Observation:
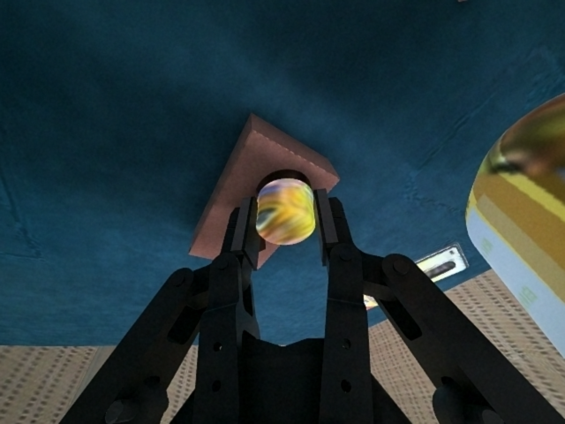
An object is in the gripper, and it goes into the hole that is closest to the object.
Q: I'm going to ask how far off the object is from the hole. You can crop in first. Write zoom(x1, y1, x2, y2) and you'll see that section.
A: zoom(230, 130, 350, 250)
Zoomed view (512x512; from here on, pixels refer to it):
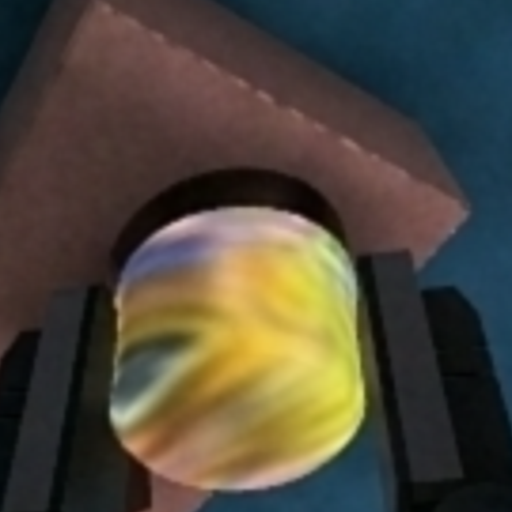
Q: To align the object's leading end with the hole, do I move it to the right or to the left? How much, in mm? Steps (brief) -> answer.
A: Leading end at (236, 298), hole at (228, 273)
Gap along the axis ≈ 6.0 mm
Pushed straight in, it lands at (230, 273)
Its miss has a component of 2.0 px to the right
Scale that way ≈ 6.6 px/mm
Offset = 2.0 / 6.6 = 0.3 mm
Answer: 0.3 mm left
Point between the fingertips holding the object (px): (238, 344)
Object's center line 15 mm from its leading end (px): (238, 376)
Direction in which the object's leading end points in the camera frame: [-0.01, -0.75, 0.67]
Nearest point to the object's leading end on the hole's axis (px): (234, 298)
